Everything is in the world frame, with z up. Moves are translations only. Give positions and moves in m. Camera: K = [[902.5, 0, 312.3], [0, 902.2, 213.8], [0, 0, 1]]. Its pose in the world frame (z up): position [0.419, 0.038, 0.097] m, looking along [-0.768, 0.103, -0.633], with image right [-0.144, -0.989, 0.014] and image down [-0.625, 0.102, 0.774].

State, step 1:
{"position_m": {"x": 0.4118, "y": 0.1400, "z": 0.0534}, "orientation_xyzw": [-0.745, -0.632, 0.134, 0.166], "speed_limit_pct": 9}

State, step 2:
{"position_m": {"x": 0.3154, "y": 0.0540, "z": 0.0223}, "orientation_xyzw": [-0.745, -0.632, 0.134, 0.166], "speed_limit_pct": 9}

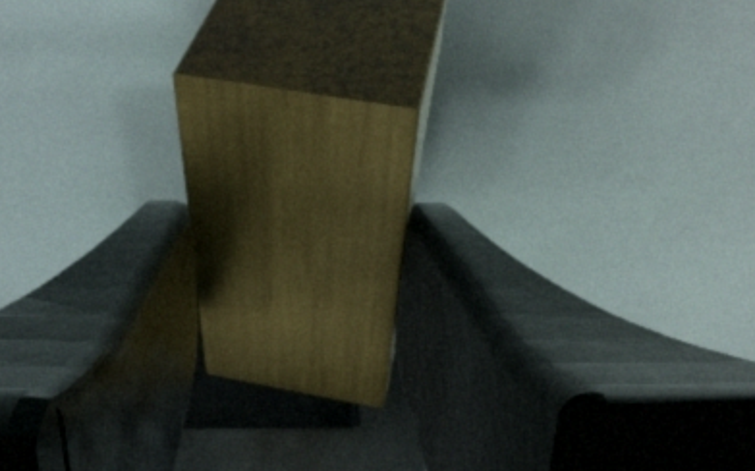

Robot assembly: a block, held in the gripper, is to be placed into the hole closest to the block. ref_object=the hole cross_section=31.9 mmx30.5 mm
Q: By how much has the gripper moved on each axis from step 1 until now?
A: {"x": -0.0964, "y": -0.0860, "z": -0.0311}

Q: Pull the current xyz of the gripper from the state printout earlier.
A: {"x": 0.3154, "y": 0.0540, "z": 0.0223}

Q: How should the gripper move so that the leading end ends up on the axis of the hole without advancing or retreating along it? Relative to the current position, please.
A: {"x": 0.0014, "y": 0.0084, "z": 0.0025}
